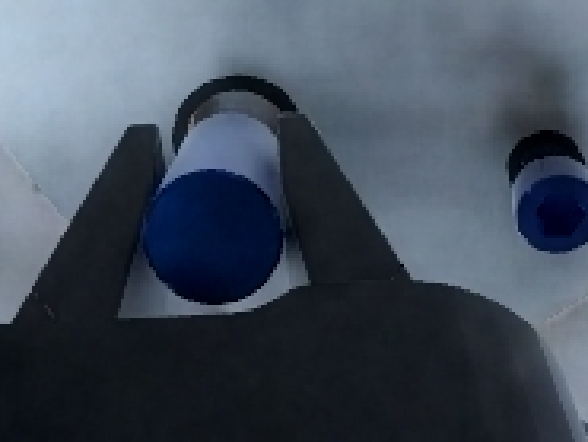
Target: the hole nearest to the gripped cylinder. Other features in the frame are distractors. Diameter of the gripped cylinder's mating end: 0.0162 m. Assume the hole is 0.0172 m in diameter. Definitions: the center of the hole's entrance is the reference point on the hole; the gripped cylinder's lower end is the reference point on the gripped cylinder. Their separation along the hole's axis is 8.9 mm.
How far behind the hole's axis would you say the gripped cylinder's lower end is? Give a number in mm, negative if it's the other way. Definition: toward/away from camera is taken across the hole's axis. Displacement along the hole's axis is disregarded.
0.3

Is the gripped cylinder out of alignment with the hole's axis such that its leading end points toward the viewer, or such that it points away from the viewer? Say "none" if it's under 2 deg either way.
Away

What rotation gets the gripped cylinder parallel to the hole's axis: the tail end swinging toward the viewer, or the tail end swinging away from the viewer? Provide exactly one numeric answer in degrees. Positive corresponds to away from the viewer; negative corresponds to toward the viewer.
13

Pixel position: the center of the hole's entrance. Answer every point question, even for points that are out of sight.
[239, 141]

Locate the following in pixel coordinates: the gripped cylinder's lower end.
[231, 164]

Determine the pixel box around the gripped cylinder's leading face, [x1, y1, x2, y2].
[178, 112, 283, 215]

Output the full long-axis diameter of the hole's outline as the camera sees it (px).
107

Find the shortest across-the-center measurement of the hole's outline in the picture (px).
98

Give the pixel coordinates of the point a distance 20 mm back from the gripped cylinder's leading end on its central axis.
[224, 188]

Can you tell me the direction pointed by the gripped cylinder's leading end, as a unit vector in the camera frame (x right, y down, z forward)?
[-0.04, -0.07, 1.00]

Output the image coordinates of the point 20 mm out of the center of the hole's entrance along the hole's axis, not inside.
[222, 191]

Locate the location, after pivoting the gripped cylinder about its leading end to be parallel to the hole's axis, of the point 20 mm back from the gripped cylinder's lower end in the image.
[213, 218]

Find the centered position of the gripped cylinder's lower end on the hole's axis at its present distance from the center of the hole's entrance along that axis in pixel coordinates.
[232, 162]

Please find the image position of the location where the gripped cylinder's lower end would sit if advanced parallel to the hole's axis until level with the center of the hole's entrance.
[238, 143]
